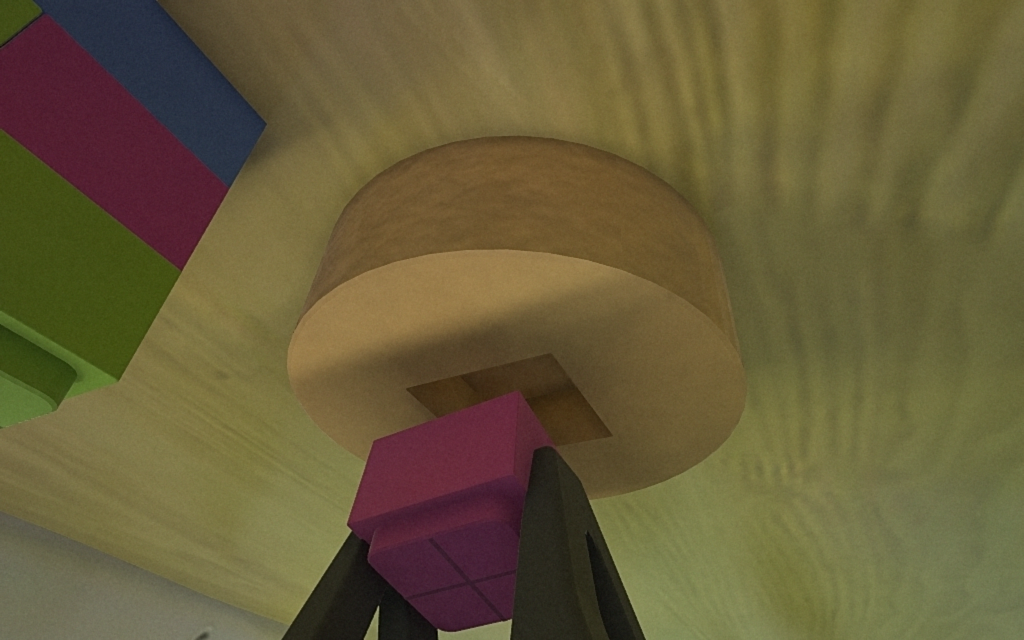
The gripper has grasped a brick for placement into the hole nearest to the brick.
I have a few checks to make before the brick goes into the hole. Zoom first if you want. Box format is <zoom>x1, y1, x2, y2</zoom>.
<zoom>150, 160, 630, 640</zoom>
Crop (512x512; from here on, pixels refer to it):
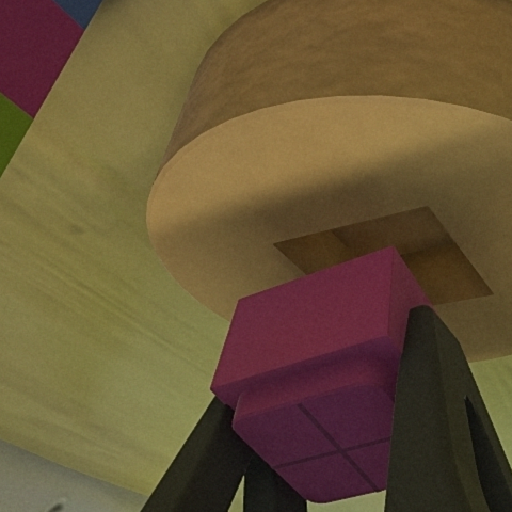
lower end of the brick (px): (355, 330)
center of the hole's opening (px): (386, 270)
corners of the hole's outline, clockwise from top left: (271, 243), (427, 205), (494, 294), (355, 319)
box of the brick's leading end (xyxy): [237, 245, 467, 399]
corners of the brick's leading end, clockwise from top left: (237, 299), (393, 245), (467, 359), (324, 399)
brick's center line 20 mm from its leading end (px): (344, 426)
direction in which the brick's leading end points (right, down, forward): [0.05, -0.57, 0.82]
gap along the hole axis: 1.23 cm
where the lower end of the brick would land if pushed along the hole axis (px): (361, 273)
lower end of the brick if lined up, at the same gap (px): (382, 327)
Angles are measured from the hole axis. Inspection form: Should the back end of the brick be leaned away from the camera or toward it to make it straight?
The back end should be leaned 15° away from the camera.
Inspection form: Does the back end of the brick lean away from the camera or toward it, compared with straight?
The back end leans 15° toward the camera.
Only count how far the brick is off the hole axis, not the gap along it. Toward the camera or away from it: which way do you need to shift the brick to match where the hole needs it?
Toward
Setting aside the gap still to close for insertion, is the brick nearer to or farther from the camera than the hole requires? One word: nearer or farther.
farther
